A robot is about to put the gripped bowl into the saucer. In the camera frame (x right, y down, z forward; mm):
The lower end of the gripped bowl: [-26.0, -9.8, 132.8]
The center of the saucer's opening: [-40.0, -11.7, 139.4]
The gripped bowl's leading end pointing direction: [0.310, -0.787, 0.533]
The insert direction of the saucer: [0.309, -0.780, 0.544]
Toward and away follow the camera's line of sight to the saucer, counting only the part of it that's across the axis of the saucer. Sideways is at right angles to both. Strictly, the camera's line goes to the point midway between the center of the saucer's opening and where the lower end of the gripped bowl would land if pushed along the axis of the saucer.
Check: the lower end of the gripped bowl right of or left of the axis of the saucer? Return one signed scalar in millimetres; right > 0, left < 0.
11.0
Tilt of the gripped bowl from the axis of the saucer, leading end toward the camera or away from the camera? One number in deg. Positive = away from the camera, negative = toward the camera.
-1
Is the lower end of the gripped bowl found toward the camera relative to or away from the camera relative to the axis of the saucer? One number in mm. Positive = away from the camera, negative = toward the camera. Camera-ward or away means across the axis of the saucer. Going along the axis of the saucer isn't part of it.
-11.1
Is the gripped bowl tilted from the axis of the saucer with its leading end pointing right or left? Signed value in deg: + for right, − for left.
0
